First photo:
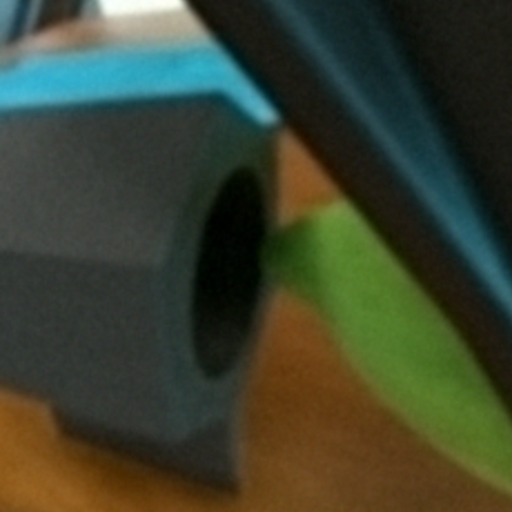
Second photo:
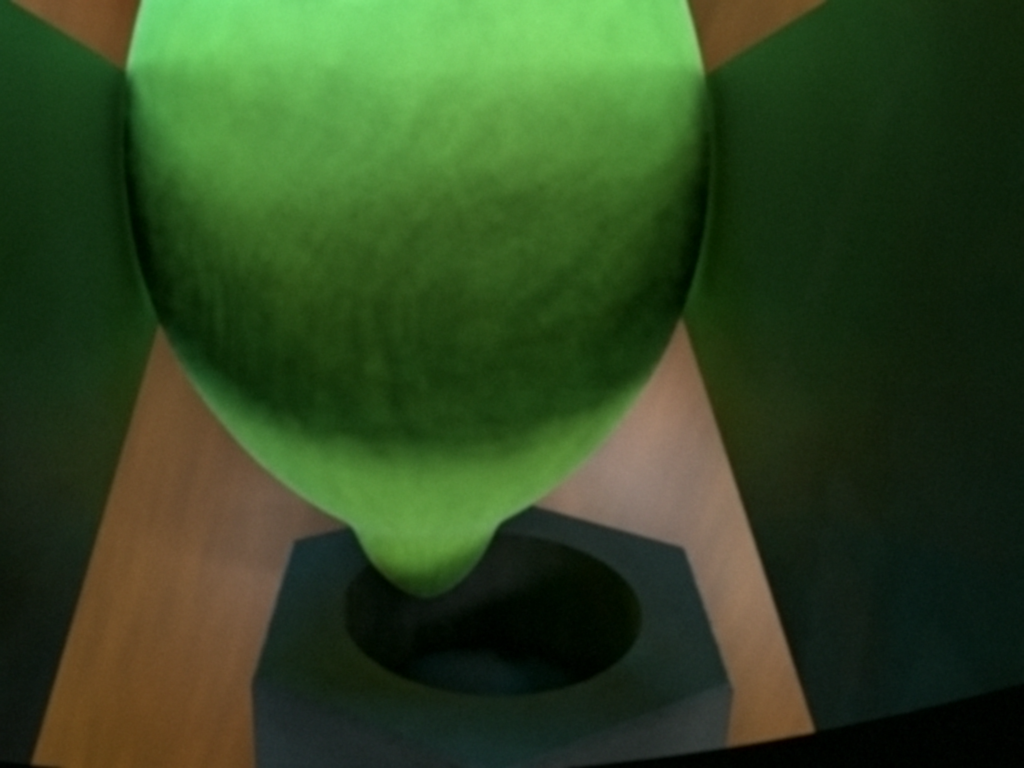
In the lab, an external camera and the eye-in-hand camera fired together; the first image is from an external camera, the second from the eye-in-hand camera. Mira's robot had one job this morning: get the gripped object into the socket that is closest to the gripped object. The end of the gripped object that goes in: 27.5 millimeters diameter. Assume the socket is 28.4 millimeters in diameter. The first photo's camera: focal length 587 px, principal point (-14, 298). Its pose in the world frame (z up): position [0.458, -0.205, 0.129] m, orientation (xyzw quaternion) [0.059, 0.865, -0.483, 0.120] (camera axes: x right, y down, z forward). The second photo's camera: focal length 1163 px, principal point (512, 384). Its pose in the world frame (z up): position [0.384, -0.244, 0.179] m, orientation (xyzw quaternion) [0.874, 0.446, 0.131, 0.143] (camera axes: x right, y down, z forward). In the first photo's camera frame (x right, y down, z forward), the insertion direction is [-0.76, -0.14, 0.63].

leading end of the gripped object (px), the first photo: (260, 250)
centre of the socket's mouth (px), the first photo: (233, 275)
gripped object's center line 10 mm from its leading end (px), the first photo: (345, 260)
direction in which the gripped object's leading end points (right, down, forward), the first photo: [-0.79, -0.17, 0.59]
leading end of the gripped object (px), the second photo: (426, 593)
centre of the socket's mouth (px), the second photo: (492, 604)
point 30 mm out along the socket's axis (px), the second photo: (504, 302)
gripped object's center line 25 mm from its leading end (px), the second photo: (422, 336)
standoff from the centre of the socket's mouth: 1 mm
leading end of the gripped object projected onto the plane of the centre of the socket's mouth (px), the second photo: (426, 606)
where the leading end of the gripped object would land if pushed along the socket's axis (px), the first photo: (249, 249)
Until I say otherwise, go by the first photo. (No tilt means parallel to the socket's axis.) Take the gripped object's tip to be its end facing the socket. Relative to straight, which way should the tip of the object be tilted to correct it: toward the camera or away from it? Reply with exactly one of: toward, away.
away
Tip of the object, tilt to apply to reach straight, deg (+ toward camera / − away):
-2.7°
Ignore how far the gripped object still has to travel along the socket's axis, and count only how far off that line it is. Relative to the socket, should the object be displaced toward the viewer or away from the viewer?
Toward the viewer
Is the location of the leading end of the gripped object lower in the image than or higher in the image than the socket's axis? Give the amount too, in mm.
higher, 4 mm
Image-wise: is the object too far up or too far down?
Too far up
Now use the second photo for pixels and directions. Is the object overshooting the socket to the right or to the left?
left
